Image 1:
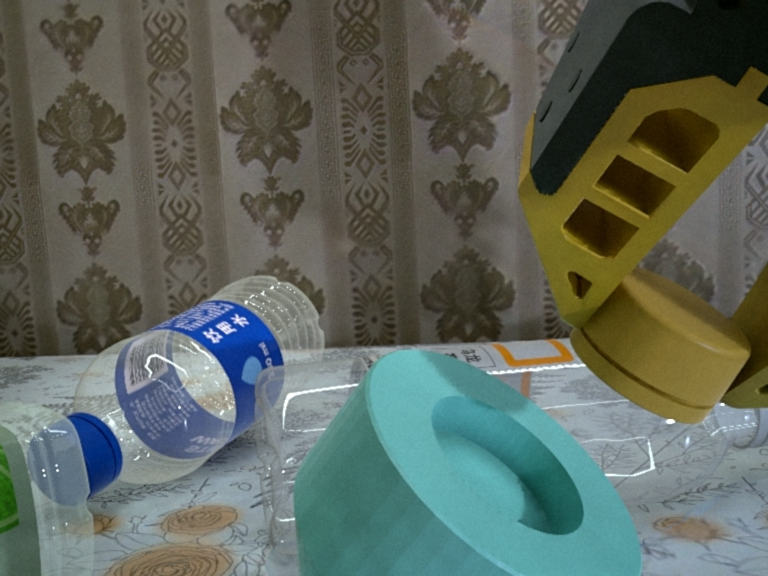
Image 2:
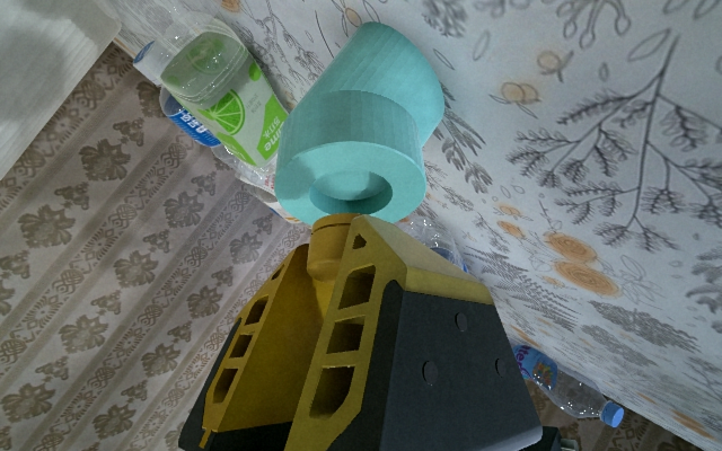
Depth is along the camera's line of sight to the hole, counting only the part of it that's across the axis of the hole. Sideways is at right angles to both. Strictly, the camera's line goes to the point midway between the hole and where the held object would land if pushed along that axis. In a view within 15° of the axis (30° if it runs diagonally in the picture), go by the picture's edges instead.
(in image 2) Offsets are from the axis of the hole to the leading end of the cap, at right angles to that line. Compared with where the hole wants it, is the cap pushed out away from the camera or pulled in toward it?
Pulled in
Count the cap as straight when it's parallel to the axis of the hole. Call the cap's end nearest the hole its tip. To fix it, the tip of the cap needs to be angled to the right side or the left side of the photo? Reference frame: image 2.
It needs to be angled to the left side.
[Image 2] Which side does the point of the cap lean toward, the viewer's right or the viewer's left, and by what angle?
The viewer's right, 5.3°
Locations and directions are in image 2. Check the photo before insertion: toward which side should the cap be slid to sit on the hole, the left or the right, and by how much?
The left, 1.0 mm
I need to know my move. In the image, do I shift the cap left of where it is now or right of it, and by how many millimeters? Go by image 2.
Left of it, 1.0 mm
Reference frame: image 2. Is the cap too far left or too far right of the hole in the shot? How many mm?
Right, 1.0 mm
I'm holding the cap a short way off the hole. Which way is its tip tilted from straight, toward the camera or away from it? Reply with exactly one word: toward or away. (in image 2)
toward
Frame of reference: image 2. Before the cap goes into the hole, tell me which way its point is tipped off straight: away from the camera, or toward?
Toward
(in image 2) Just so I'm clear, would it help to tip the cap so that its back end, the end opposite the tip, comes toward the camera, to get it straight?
Yes
